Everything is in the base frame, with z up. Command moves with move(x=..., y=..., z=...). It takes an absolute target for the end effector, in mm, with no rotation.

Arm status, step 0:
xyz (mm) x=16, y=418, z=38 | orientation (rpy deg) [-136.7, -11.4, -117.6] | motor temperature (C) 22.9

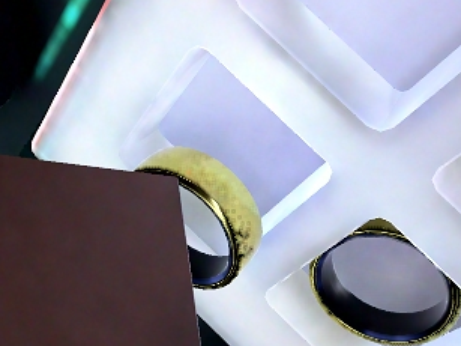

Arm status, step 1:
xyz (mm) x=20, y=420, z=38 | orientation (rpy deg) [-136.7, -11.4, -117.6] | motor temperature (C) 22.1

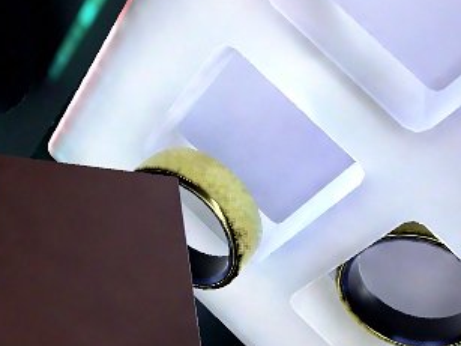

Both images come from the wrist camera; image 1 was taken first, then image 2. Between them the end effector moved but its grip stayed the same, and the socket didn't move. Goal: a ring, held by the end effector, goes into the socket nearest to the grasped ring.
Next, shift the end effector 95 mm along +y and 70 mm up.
move(x=20, y=515, z=108)
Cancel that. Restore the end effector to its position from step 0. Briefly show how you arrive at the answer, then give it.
Now at x=20, y=420, z=38
Move by x=-4, y=-2, z=0
x: 20 - 4 = 16
y: 420 - 2 = 418
z: 38 + 0 = 38
Final answer: move(x=16, y=418, z=38)
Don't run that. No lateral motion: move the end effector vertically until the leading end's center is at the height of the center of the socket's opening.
move(x=20, y=420, z=35)
